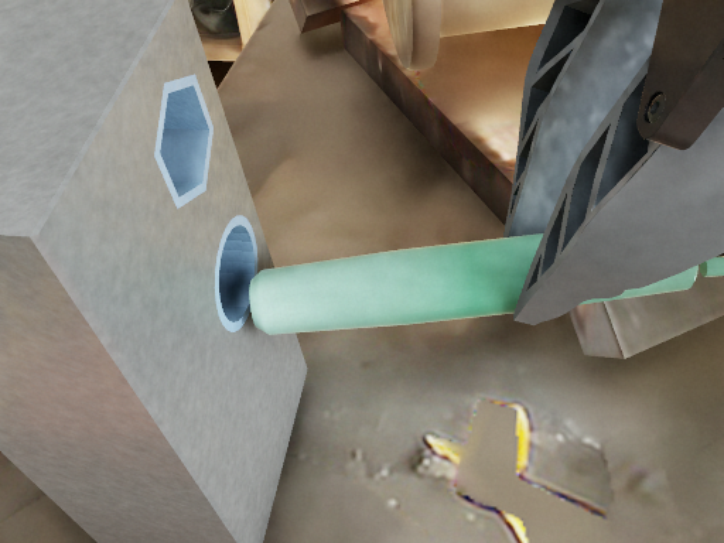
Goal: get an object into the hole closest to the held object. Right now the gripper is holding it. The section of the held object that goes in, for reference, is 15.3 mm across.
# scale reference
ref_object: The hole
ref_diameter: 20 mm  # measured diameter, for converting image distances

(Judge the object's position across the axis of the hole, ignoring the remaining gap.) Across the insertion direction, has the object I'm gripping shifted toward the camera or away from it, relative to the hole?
It has shifted away from the camera.
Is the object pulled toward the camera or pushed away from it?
pushed
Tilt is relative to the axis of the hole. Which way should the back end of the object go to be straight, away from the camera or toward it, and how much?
Toward the camera, 8 degrees.
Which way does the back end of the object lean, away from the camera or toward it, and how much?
Away from the camera, 8 degrees.
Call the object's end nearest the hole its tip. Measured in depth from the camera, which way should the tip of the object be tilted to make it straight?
Away from the camera
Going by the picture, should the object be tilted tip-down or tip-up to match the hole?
tip-up
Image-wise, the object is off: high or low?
Low
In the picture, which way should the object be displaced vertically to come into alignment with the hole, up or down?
Up
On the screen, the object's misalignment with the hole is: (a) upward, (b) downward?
(b) downward
